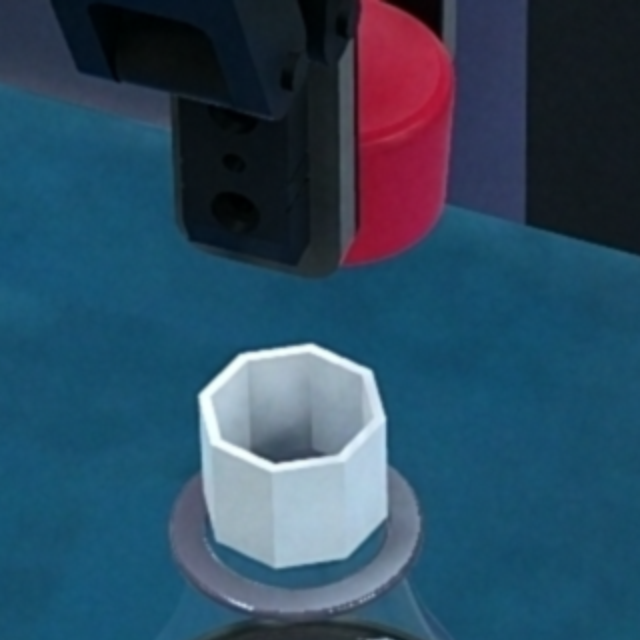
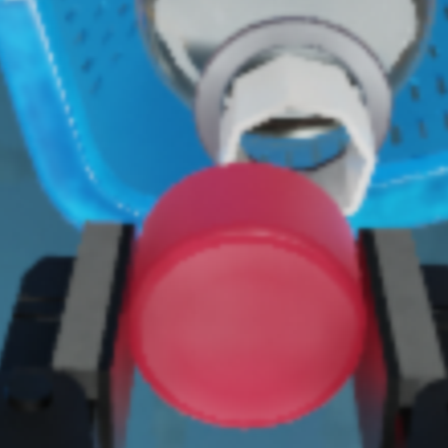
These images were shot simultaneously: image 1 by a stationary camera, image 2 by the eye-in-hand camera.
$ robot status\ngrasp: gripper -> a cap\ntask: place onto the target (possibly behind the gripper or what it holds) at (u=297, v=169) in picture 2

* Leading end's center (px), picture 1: (327, 185)
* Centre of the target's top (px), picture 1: (292, 407)
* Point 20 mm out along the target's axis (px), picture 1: (288, 292)
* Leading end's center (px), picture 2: (246, 261)
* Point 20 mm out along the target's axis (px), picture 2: (301, 233)
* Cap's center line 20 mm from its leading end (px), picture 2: (246, 334)
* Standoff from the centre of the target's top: 3.24 cm
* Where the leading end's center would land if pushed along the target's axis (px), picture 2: (246, 153)
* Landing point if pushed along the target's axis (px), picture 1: (332, 372)

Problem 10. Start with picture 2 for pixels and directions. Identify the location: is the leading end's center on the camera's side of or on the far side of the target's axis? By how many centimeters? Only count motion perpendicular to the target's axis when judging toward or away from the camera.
Camera's side, 0.31 cm

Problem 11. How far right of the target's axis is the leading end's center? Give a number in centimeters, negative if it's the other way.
-0.79

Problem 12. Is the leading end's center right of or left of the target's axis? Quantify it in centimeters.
Left, 0.79 cm

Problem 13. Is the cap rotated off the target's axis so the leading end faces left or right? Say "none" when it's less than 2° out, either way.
none

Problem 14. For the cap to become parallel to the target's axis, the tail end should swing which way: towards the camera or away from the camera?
Away

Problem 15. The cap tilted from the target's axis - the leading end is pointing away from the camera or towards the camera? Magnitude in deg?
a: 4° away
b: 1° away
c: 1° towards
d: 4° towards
a

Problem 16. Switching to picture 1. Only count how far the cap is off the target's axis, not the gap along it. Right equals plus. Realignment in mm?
-5.4 mm
